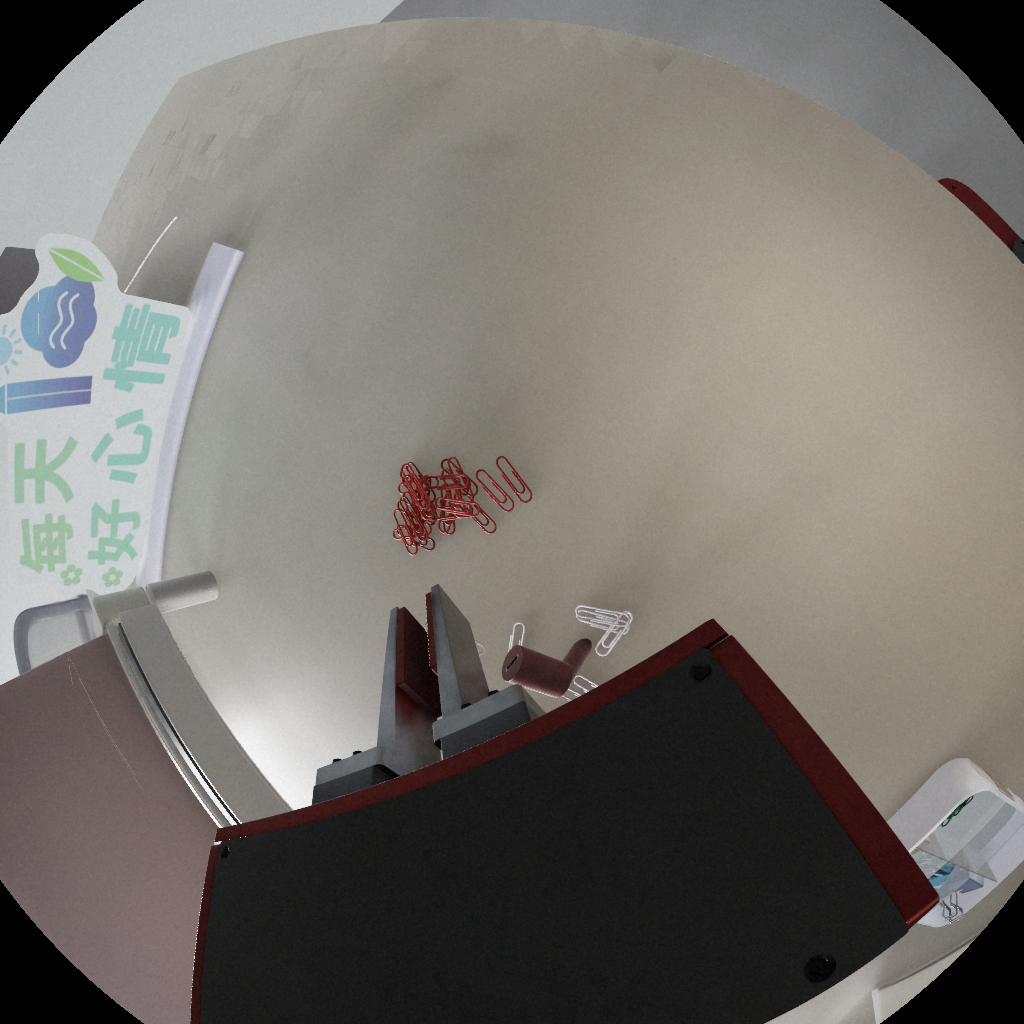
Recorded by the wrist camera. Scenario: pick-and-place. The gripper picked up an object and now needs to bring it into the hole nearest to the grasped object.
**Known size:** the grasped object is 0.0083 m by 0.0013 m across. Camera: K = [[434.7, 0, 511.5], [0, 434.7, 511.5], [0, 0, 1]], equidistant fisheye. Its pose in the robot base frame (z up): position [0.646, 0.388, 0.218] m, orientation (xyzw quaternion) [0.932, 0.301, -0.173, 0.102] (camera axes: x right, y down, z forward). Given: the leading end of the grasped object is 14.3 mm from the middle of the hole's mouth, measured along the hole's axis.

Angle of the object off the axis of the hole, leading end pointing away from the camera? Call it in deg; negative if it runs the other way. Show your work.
Leading end at [483, 653]
30 mm back along its center line: [425, 624]
If it were straight, that would be at [421, 627]
The difference has a component of 1.8 px closer to the camera
At about 0.56 px/mm, that's 1.8 / 0.56 = 3.2 mm
Its back end leans asin(3.2 / 30) = 6° that way, so its leading end points farther from the camera
So: 6
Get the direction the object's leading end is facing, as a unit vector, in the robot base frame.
[0.79, -0.11, -0.60]
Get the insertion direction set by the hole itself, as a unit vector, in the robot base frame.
[0.83, 0.00, -0.56]
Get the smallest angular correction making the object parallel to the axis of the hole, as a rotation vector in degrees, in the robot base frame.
[4, -3, 5]
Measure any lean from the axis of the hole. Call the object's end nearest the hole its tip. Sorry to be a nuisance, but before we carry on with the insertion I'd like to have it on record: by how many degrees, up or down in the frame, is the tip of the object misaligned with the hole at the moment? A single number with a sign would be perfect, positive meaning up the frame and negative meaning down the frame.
-3°
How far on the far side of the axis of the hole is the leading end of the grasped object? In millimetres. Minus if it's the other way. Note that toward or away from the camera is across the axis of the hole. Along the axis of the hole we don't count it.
0.1
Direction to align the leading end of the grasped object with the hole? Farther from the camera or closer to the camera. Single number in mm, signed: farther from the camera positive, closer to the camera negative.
-0.1
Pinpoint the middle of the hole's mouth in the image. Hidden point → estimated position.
[512, 662]
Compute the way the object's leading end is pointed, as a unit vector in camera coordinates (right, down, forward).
[0.77, 0.51, 0.38]
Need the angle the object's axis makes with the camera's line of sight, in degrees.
62
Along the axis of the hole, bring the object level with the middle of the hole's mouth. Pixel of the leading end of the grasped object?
[511, 663]
